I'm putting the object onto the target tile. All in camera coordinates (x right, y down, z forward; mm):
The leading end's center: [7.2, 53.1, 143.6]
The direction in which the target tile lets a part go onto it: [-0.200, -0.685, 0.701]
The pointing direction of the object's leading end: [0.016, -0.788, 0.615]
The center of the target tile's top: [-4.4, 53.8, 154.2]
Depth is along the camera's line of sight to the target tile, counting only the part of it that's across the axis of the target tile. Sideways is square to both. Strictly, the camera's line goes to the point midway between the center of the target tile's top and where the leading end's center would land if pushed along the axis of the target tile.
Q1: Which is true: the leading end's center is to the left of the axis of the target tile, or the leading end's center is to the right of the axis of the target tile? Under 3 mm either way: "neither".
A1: Right
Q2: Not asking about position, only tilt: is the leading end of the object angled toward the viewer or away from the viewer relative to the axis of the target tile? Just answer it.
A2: Toward
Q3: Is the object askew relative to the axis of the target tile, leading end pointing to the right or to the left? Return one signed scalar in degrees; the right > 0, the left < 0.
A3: 13
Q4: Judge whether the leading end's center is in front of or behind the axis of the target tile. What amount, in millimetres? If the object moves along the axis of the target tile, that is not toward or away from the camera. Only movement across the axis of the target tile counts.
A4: 6.8 mm in front
